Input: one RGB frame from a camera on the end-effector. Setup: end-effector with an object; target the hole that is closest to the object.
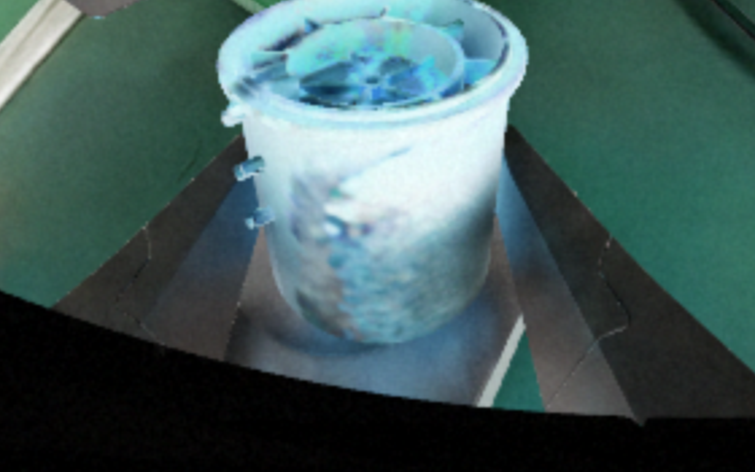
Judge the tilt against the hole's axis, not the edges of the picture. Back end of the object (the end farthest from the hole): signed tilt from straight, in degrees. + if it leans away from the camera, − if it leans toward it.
11.0°

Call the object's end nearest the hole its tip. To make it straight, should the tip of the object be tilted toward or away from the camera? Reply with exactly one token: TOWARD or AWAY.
AWAY

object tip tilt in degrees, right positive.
1.6

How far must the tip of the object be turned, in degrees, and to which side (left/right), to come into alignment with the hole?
1.6 degrees, left

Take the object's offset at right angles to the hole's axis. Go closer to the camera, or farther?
Farther.
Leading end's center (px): (379, 242)
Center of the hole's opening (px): (338, 237)
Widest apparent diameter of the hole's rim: 227 px
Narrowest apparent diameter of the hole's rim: 205 px
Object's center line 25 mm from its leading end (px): (375, 160)
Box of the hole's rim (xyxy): [225, 150, 450, 357]
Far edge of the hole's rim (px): (338, 150)
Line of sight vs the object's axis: 41.0°
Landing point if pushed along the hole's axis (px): (379, 253)
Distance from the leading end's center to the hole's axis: 10.9 mm
